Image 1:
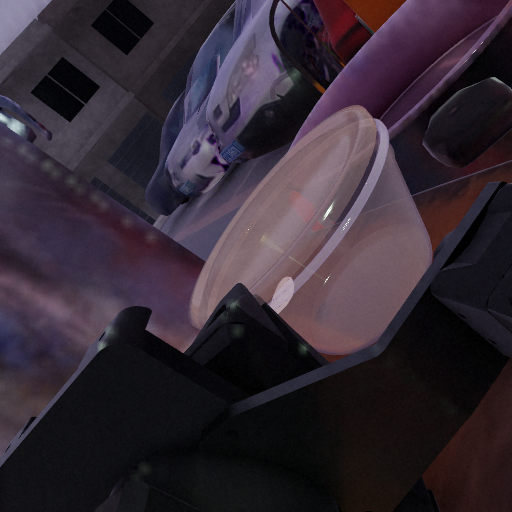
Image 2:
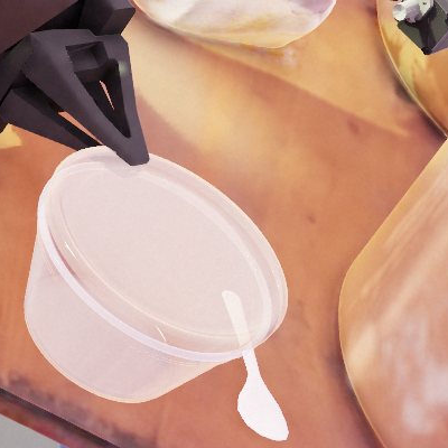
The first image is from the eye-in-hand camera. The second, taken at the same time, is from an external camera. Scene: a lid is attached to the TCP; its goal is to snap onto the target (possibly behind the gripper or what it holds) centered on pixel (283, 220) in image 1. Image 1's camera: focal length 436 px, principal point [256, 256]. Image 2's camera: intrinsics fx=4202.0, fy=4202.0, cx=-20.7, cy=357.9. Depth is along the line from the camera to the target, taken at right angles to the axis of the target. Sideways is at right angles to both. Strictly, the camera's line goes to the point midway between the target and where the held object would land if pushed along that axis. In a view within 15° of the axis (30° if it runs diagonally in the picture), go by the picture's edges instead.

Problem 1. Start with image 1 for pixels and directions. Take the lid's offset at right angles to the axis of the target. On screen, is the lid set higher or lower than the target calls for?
lower
